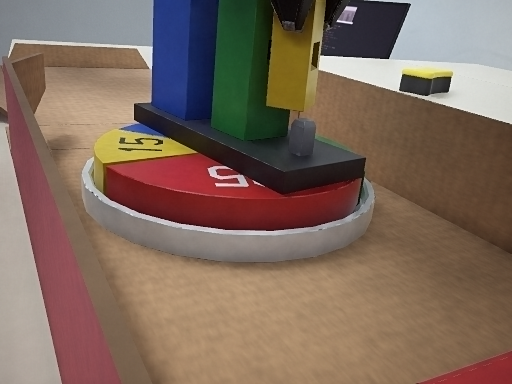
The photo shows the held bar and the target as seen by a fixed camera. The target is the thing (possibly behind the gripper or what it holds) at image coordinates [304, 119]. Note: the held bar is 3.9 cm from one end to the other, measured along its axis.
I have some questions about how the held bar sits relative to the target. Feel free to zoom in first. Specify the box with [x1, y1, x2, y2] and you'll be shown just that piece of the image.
[220, 10, 340, 130]
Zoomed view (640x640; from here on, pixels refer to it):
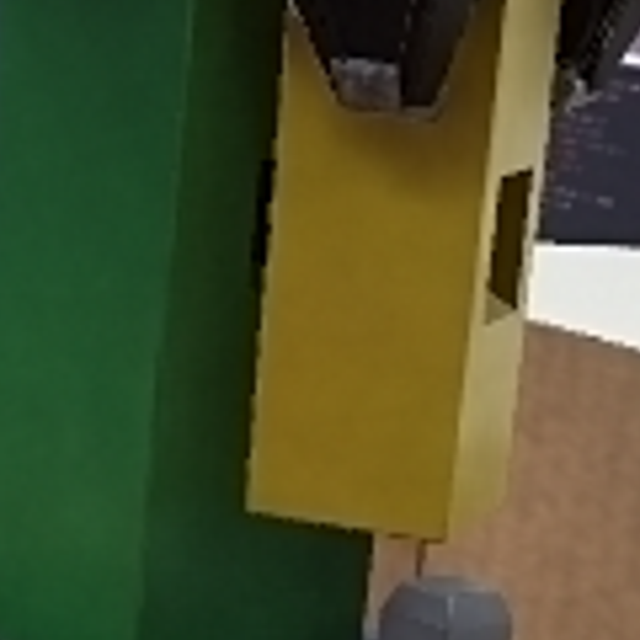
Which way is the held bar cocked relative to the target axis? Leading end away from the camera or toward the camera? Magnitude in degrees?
Away, 2°
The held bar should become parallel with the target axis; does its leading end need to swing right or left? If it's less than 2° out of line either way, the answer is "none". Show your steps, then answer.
Leading end at (376, 509)
20 mm back along its center line: (407, 206)
If it were straight, that would be at (412, 205)
The difference has a component of 4.8 px left
At about 15.39 px/mm, that's 4.8 / 15.39 = 0.3 mm
Its upper end leans asin(0.3 / 20) = 1° that way, so its leading end points right
Final answer: none
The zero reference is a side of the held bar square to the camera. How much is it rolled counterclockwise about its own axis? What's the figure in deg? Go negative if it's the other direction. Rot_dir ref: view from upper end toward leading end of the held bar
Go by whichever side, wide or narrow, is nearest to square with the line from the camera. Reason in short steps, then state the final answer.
Across its leading end, its midline runs from (280, 494) to (475, 525)
Square to the camera, that would run from (274, 500) to (480, 519)
So it's rolled about 17° clockwise
Final answer: -17
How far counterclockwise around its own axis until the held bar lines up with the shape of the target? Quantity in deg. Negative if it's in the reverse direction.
-30
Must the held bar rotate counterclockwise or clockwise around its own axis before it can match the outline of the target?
Clockwise
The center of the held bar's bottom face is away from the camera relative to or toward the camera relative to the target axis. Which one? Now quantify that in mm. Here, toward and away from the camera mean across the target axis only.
Away, 7.8 mm
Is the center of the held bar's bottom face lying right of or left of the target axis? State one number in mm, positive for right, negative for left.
-5.5
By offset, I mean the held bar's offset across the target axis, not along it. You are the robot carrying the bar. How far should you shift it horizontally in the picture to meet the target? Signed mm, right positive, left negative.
+5.5 mm
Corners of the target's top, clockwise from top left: (388, 577), (452, 571), (513, 591), (449, 598)
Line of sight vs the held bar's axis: 78°
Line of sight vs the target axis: 78°
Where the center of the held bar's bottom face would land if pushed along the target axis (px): (371, 551)
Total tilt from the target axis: 2°
